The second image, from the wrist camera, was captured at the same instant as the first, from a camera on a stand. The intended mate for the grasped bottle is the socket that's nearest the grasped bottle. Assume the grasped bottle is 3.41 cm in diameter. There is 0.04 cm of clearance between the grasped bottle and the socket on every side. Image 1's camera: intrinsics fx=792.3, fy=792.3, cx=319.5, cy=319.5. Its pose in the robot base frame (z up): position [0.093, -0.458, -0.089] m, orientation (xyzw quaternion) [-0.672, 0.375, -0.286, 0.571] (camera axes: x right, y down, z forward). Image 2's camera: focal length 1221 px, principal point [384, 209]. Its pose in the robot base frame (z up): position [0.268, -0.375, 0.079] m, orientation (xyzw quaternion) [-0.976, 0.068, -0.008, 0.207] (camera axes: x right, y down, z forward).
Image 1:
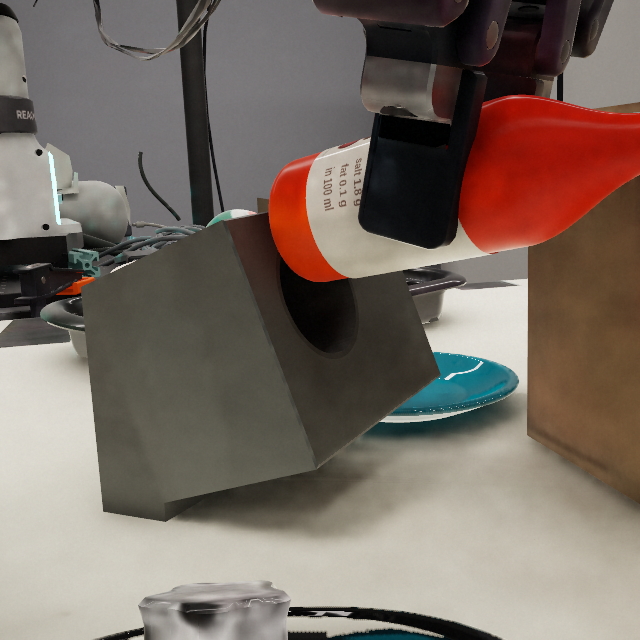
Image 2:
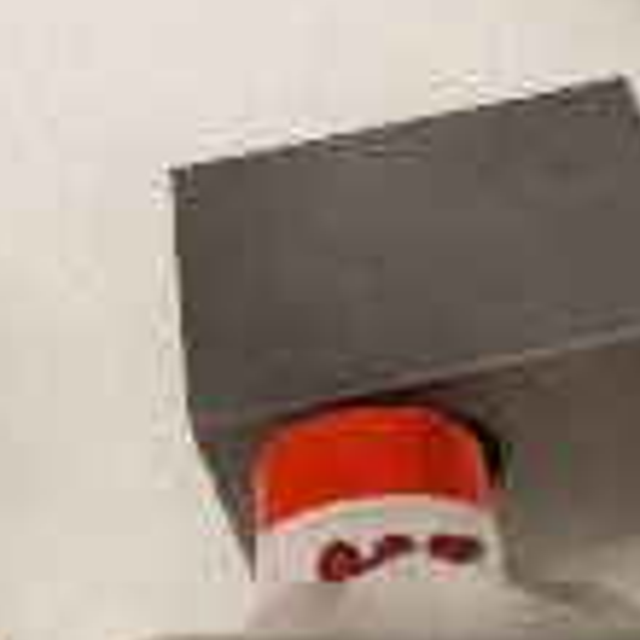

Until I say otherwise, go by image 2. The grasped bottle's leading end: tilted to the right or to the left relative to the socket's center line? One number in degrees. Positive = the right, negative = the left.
5

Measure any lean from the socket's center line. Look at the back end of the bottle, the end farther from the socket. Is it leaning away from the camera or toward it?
Away

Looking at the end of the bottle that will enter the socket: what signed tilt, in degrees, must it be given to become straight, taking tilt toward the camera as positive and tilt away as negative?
-9°

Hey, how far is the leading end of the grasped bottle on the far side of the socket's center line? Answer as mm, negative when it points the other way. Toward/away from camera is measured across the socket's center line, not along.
-19.2

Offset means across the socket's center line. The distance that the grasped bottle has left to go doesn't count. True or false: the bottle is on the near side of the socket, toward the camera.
True
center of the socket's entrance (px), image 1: [319, 293]
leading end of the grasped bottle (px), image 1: [303, 223]
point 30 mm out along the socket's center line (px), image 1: [411, 259]
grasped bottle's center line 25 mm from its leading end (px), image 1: [380, 205]
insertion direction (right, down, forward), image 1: [-0.79, 0.28, 0.54]
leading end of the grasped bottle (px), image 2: [367, 448]
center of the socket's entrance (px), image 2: [401, 476]
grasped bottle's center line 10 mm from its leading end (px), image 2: [373, 512]
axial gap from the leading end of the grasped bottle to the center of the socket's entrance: 5.7 mm
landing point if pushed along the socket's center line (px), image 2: [361, 417]
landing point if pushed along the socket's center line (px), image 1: [287, 230]

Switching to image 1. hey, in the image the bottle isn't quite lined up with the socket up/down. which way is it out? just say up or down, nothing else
up
